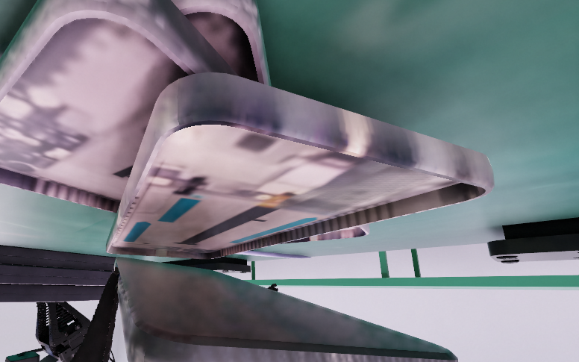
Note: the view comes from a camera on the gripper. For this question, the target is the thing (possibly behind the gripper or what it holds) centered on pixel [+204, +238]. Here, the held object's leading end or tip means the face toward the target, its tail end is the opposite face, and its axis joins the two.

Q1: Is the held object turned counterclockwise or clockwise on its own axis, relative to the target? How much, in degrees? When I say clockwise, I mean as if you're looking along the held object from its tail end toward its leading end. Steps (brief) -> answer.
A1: Across its leading end, its midline runs from (119, 268) to (271, 289)
Matched to the target, that would run from (119, 269) to (270, 288)
So it's rolled about 2° counterclockwise
=> counterclockwise, 2°
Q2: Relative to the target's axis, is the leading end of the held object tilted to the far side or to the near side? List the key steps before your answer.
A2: If it were straight, the held object would be seen about 88° from end-on
It's seen about 96° from end-on
Its tail end leans 96 - 88 = 8° to the far side, so its leading end points to the near side
=> near side
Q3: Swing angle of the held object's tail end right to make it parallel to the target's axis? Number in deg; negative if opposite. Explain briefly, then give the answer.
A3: Leading end at (202, 279)
10 mm back along its center line: (198, 301)
If it were straight, that would be at (201, 301)
The difference has a component of 3.1 px left
At about 2.15 px/mm, that's 3.1 / 2.15 = 1.4 mm
Its tail end leans asin(1.4 / 10) = 8° that way, so its leading end points right
=> 8
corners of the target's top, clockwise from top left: (168, 100), (518, 190), (209, 259), (104, 253)
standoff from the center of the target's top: 17.6 mm
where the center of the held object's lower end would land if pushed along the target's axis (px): (202, 242)
